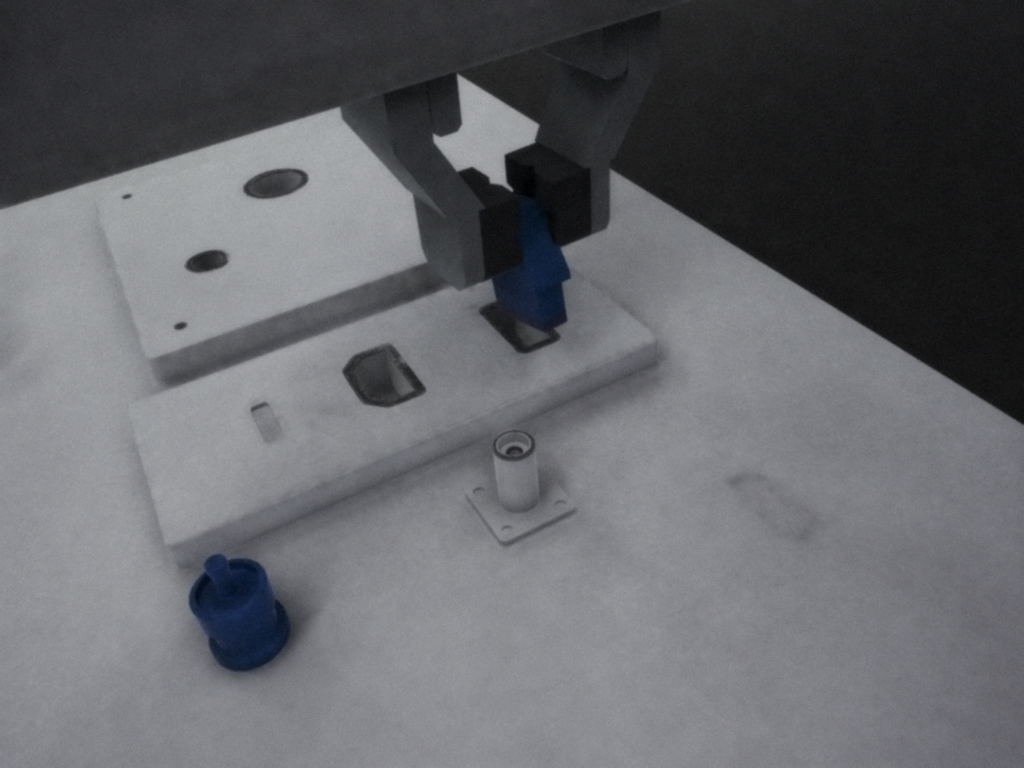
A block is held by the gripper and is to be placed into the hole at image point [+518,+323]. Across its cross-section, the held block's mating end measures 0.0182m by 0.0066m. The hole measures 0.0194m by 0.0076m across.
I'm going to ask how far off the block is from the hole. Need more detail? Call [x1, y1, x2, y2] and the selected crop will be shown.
[420, 210, 730, 520]
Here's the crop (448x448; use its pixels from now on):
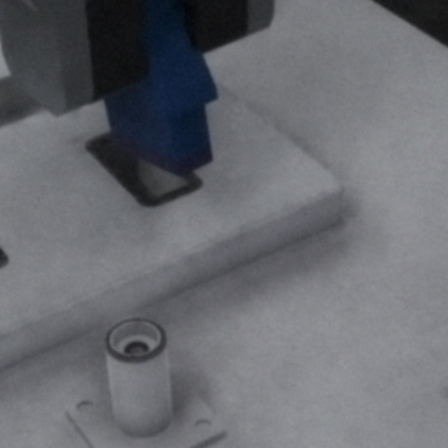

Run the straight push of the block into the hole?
No. Swing the block's top 5° right and 9° toward the camera, pivoting on its lower end. Turn it 7° clockwise, as seen from its top. Move the block 3 mm left and 15 mm away from the camera. Then push it straight in.

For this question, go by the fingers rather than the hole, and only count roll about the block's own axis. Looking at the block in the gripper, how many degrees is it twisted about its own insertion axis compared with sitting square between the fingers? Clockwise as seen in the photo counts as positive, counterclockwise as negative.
-2°

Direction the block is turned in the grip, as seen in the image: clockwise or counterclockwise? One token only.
counterclockwise

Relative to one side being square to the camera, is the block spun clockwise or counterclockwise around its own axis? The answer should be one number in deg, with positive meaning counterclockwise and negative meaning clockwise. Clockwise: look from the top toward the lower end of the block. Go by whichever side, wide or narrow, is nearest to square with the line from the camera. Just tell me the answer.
31
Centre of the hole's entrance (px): (142, 163)
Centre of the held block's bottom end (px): (162, 153)
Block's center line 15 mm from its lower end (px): (145, 64)
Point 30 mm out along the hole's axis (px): (127, 7)
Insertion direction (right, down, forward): [0.08, 0.77, 0.64]
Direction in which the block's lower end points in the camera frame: [0.18, 0.85, 0.50]
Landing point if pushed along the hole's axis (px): (167, 213)
